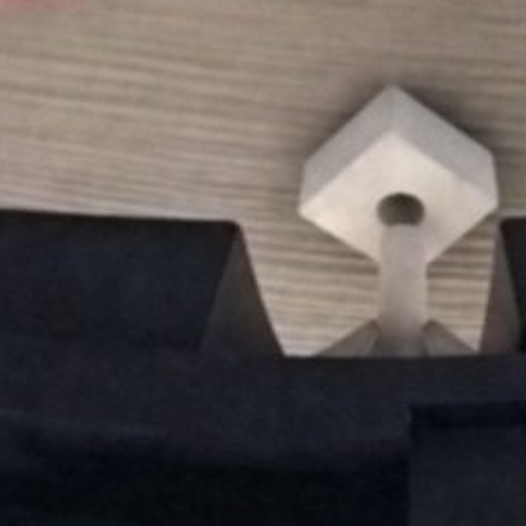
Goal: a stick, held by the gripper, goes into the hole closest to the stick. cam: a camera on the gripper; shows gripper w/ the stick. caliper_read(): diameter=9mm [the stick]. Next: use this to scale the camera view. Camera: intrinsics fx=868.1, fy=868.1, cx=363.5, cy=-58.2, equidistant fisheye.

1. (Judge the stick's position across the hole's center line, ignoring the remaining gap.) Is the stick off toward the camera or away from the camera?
away from the camera
